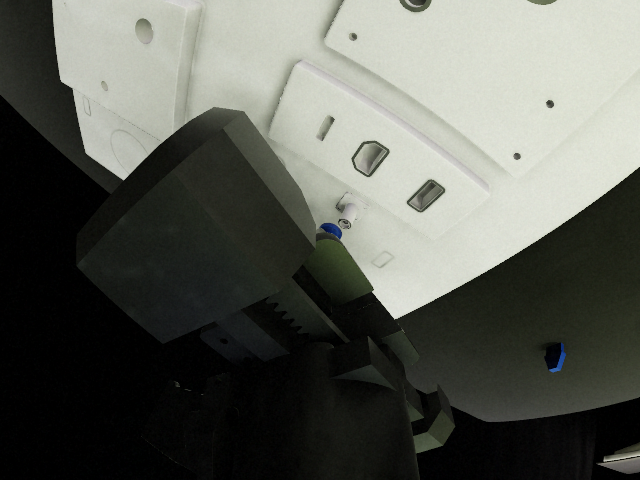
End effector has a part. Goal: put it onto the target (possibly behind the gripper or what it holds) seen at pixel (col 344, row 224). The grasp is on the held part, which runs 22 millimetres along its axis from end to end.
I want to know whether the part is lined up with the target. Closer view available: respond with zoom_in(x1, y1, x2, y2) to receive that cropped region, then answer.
zoom_in(270, 150, 370, 250)
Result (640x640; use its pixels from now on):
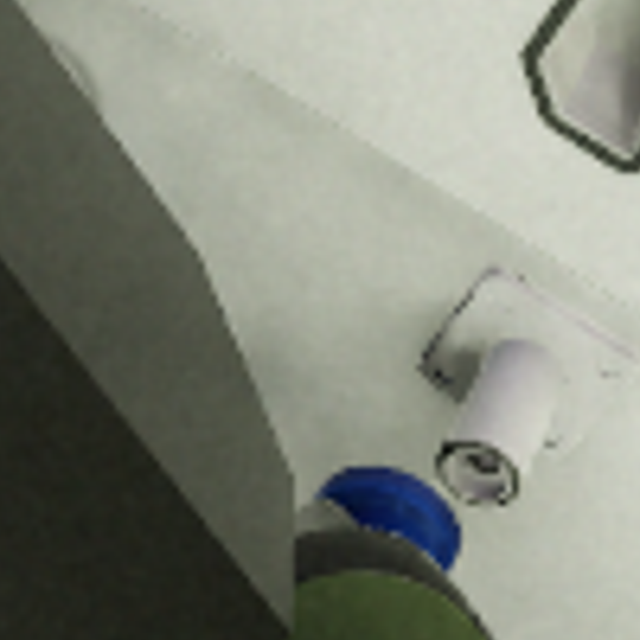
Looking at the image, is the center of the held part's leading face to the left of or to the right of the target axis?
left
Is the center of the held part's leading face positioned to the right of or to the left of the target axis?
left
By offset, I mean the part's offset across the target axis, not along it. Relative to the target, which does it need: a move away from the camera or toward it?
toward
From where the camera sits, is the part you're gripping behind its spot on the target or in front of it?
Behind
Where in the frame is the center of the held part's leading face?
(389, 520)
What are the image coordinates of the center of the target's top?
(477, 476)
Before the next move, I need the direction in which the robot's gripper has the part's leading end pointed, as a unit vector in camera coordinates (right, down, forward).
[0.32, -0.68, 0.66]
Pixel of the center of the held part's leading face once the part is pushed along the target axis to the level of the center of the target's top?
(410, 478)
